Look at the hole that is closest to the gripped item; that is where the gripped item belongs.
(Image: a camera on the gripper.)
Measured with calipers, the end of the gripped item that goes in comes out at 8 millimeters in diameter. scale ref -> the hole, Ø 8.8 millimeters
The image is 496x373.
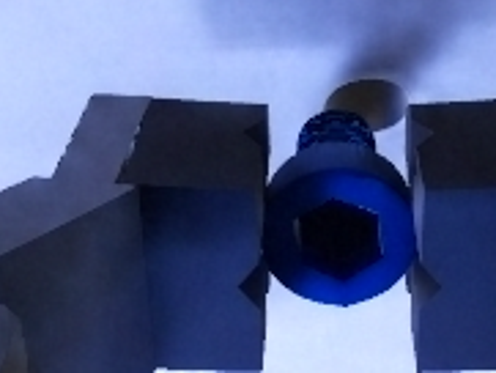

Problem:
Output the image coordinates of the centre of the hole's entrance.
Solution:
(367, 107)
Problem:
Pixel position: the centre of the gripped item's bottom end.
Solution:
(336, 143)
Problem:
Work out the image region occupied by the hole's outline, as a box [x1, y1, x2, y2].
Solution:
[325, 80, 409, 132]
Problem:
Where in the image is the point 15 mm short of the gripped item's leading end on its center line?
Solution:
(337, 189)
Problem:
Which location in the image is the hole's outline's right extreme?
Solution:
(409, 102)
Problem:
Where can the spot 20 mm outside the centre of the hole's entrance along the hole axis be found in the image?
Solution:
(387, 262)
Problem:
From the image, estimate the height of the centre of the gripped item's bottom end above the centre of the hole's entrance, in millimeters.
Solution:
4
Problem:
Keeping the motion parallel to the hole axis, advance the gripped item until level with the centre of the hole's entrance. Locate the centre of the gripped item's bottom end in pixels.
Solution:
(333, 118)
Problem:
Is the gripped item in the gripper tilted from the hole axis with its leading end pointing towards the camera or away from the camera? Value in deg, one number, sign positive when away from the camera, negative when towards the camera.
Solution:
35.1
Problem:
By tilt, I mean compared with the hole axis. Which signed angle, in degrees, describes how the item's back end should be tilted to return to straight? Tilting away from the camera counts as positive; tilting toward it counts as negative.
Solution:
+35.1°
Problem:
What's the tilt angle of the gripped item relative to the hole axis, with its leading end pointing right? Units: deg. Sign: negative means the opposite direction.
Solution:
0.4
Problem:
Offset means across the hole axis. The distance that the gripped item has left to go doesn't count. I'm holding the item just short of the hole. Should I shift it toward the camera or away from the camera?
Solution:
I should shift it toward the camera.
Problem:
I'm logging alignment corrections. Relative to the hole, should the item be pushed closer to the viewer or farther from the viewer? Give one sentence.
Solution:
It should be pushed closer to the viewer.
